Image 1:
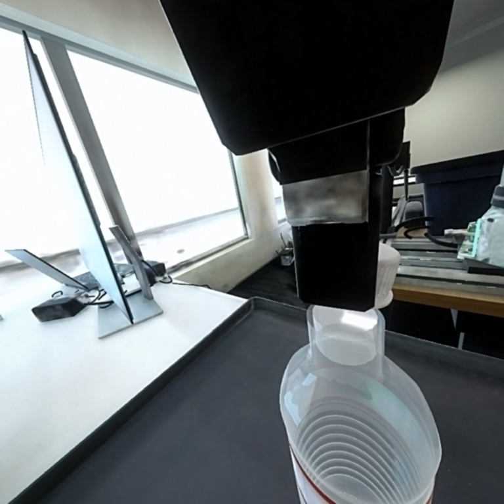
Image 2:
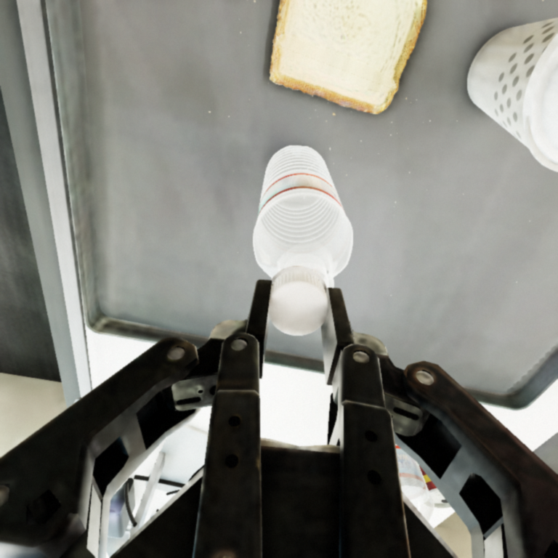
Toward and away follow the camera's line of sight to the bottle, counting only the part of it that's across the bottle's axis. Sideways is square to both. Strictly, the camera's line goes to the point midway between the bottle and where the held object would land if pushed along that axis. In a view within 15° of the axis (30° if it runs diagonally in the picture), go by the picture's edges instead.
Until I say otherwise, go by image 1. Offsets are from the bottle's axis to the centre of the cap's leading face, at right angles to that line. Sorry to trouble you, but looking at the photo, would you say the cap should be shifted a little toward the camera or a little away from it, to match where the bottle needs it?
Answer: toward
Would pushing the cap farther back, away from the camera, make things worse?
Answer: Yes
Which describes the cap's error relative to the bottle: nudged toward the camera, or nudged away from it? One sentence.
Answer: It's nudged away from the camera.
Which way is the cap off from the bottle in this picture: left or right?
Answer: right
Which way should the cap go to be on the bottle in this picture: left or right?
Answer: left
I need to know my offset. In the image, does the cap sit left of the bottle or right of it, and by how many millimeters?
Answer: Right of it, 2.3 mm
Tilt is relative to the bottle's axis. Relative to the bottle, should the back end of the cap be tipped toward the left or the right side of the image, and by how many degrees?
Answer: Toward the left side, 11 degrees
